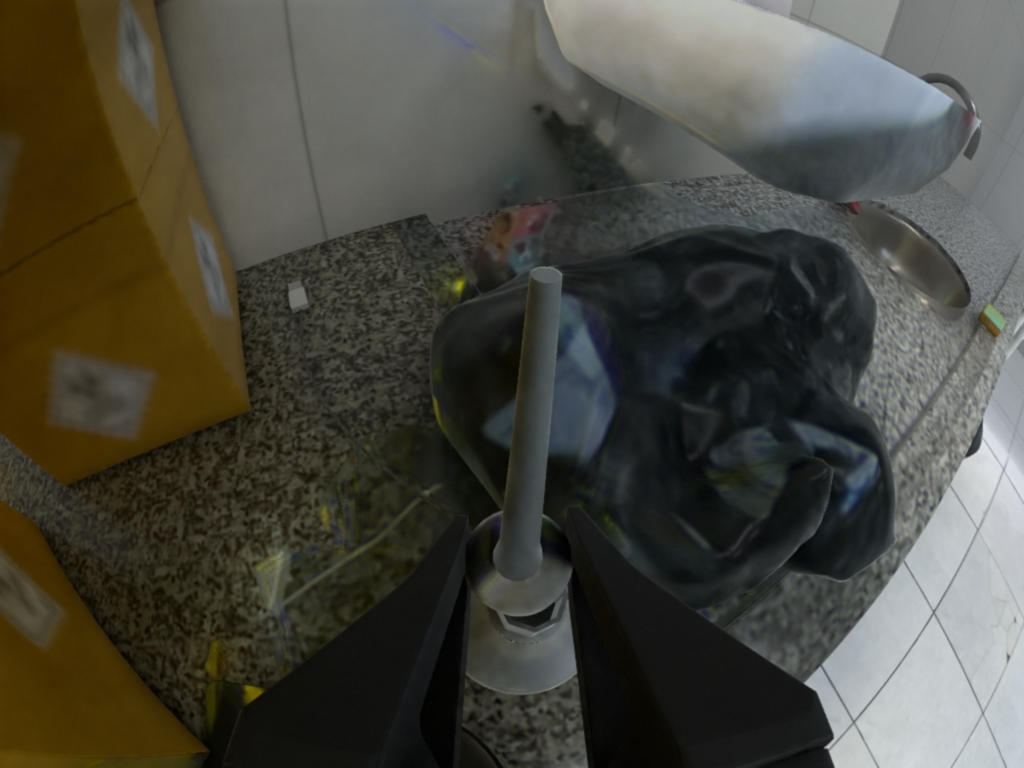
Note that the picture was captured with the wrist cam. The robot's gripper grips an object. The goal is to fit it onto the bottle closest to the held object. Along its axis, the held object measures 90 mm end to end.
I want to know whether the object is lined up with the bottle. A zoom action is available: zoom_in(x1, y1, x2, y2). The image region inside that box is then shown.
zoom_in(360, 410, 650, 700)
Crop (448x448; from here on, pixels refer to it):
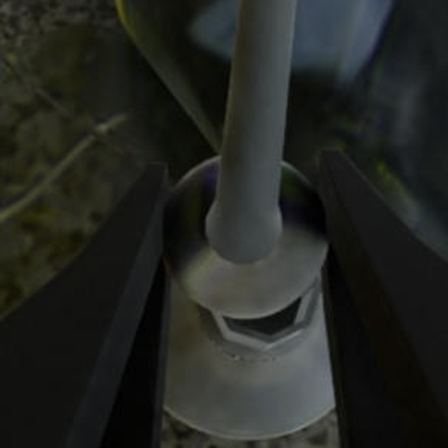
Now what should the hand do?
Swing the object's top 5° right and 7° up in the image, pivoting on its lower end. Move the object 4 mm right and 6 mm down in the image. Then slide it straight on.
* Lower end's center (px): x=245, y=247
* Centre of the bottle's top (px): x=267, y=289
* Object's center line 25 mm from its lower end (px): x=243, y=226
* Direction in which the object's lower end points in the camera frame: [0.02, 0.50, 0.87]
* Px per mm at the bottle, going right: 5.6
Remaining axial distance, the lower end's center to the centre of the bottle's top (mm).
Unclear when looking along the axis: roughly 2 to 16 mm. A look from the side would settle it.
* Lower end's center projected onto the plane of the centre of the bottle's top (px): x=242, y=256
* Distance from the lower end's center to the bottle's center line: 8 mm
